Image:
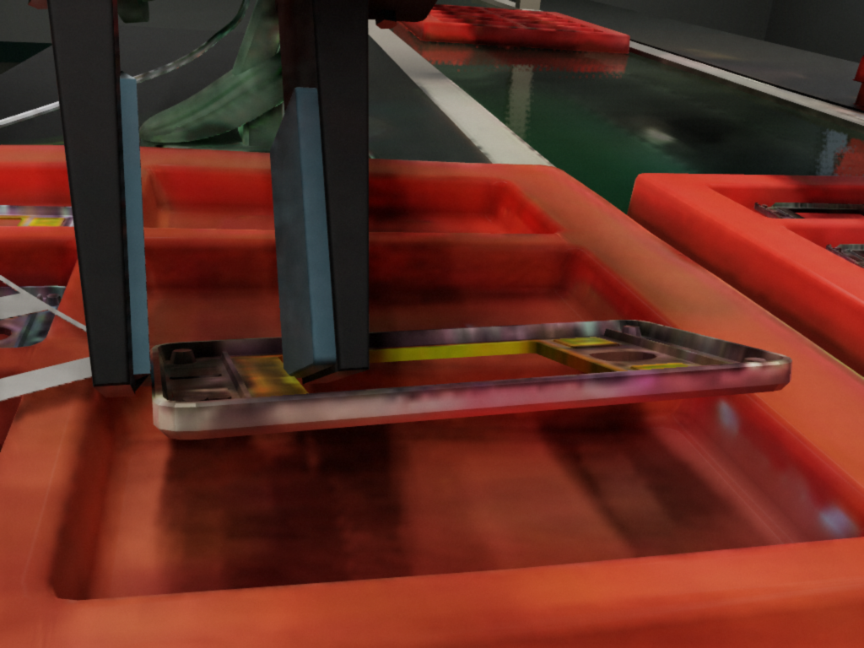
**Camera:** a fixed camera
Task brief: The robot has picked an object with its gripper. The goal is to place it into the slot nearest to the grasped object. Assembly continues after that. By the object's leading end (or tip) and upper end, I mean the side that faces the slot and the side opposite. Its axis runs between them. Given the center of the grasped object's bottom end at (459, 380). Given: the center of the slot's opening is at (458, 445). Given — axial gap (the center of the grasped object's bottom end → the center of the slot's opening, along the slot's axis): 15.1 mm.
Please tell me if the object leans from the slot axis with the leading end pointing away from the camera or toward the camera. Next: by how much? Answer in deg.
toward, 15°
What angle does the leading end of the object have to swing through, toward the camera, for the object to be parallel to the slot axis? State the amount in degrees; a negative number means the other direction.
-15
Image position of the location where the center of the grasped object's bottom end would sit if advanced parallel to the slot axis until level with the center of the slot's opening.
(451, 459)
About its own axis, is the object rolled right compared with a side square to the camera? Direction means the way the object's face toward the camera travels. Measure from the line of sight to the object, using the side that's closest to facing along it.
yes
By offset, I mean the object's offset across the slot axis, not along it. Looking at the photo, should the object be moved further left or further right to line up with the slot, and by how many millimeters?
Further right, 1 mm
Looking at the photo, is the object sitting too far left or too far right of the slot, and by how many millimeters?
Too far left, 1 mm
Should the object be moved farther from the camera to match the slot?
Yes
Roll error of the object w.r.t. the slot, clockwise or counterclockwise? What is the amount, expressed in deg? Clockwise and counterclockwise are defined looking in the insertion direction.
counterclockwise, 5°
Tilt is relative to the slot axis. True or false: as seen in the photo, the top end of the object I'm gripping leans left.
True
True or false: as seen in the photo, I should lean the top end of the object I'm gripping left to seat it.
False
